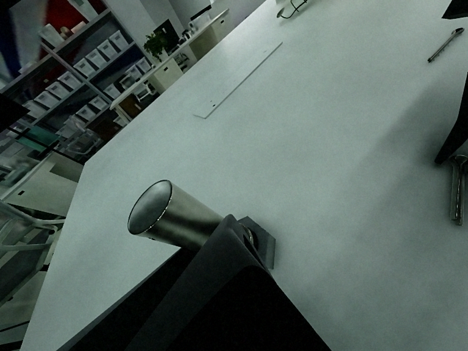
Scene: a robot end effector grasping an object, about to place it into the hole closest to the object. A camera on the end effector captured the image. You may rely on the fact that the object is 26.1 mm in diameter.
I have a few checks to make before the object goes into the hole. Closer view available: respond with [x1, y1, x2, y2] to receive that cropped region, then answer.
[130, 120, 330, 320]
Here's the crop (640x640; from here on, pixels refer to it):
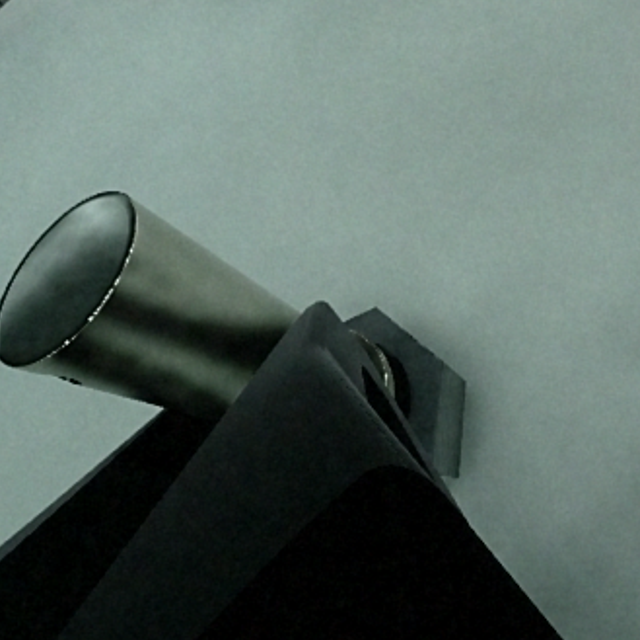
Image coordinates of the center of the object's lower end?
(335, 395)
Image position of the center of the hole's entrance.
(358, 397)
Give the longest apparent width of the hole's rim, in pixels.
120 px
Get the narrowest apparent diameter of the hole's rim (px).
99 px
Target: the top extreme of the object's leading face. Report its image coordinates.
(357, 333)
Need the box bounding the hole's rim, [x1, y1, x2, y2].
[311, 341, 410, 461]
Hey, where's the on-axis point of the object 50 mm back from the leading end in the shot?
(159, 313)
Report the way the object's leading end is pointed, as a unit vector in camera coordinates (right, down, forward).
[0.45, 0.55, 0.70]
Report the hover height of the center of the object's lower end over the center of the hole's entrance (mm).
20.6 mm
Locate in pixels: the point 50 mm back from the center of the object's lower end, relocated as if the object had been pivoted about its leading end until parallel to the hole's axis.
(158, 324)
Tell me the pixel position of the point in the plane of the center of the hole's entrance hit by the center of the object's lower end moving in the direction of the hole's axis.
(373, 411)
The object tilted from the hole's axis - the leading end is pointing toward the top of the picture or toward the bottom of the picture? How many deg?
Down, 1°
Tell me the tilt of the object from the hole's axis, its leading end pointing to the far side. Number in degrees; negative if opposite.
-1
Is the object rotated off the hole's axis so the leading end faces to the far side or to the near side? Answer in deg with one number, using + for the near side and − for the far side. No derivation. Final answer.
1
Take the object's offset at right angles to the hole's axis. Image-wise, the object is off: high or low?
Low
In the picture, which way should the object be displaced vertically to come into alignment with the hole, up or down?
Up
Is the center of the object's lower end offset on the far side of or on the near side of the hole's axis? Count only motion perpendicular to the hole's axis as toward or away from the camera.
Near side
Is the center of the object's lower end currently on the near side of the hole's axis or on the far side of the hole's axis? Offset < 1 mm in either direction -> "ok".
Near side
